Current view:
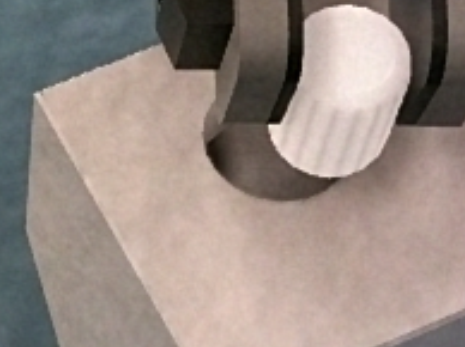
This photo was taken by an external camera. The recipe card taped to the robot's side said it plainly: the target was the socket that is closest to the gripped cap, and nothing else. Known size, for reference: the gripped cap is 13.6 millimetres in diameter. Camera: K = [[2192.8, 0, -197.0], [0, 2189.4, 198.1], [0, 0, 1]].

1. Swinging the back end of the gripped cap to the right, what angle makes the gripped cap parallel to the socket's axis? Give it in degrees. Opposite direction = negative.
-1.2

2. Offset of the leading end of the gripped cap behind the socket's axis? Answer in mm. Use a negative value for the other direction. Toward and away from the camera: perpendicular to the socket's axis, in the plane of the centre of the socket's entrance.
-5.7

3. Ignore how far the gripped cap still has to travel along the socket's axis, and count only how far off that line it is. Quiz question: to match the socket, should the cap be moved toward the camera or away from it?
Away from it

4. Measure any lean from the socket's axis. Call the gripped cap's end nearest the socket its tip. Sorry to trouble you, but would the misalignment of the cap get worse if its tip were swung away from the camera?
Yes

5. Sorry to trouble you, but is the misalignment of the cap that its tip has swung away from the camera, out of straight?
Yes
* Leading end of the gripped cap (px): [325, 129]
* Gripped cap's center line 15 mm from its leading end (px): [346, 68]
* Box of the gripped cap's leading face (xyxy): [266, 78, 385, 182]
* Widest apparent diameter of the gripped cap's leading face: 119 px
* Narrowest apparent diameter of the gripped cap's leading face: 102 px
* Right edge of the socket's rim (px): [353, 155]
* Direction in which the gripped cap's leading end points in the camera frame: [0.06, 0.42, 0.90]
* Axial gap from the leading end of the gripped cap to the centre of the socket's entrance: 13.0 mm
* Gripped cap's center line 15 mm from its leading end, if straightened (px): [345, 58]
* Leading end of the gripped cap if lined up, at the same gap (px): [292, 79]
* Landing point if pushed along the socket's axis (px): [309, 185]
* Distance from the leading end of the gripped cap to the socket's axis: 7.7 mm
